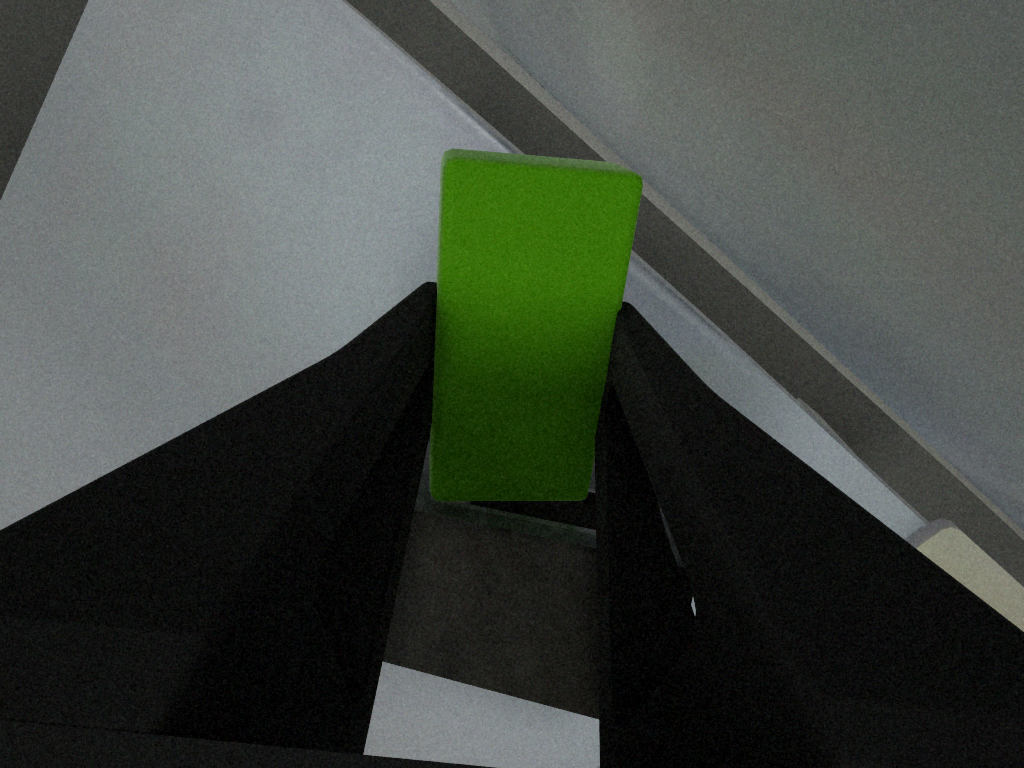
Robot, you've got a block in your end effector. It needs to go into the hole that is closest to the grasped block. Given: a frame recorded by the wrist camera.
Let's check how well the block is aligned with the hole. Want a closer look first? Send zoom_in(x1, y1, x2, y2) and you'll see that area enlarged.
zoom_in(150, 20, 730, 600)
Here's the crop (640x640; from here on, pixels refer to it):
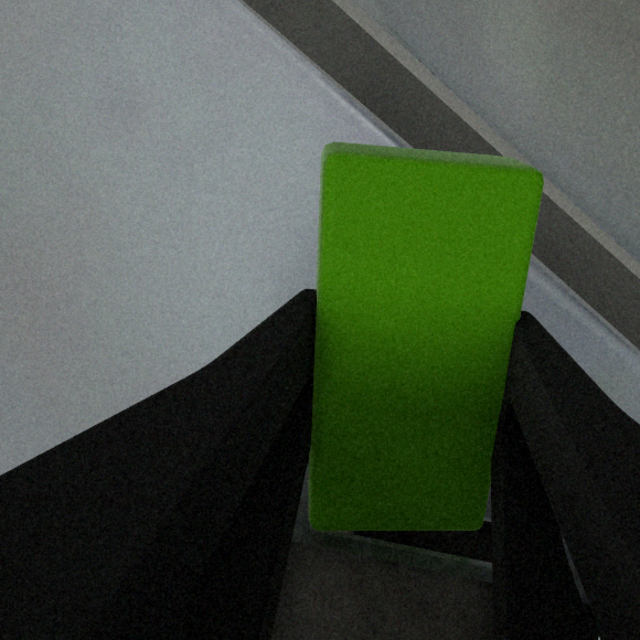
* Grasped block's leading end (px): [393, 508]
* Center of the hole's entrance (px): [424, 527]
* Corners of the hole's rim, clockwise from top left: [355, 495], [514, 526], [507, 565], [327, 529]
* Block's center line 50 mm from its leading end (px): [424, 215]
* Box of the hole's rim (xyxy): [327, 495, 514, 565]
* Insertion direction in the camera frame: [-0.10, 0.96, 0.25]
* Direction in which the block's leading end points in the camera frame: [-0.09, 0.90, 0.43]
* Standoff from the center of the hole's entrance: 2.8 mm
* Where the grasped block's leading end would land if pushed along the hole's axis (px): [391, 523]
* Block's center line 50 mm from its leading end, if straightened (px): [425, 210]
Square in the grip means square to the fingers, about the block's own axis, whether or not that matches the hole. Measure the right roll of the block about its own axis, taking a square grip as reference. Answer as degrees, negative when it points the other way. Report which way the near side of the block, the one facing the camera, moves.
9
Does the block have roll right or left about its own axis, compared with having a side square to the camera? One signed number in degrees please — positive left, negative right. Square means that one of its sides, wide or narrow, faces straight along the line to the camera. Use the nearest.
-10
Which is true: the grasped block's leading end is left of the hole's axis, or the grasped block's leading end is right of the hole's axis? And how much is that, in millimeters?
Left, 5.8 mm
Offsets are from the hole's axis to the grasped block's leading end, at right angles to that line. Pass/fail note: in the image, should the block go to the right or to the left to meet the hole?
To the right
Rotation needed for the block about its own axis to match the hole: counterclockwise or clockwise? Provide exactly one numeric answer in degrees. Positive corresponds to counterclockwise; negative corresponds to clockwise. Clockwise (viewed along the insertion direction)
-22
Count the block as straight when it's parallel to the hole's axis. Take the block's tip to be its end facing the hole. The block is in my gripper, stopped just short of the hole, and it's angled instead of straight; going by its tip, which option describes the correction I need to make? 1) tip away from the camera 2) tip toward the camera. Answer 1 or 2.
2
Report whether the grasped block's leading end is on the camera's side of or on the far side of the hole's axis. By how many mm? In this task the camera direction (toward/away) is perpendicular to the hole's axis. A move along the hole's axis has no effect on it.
Far side, 0.1 mm
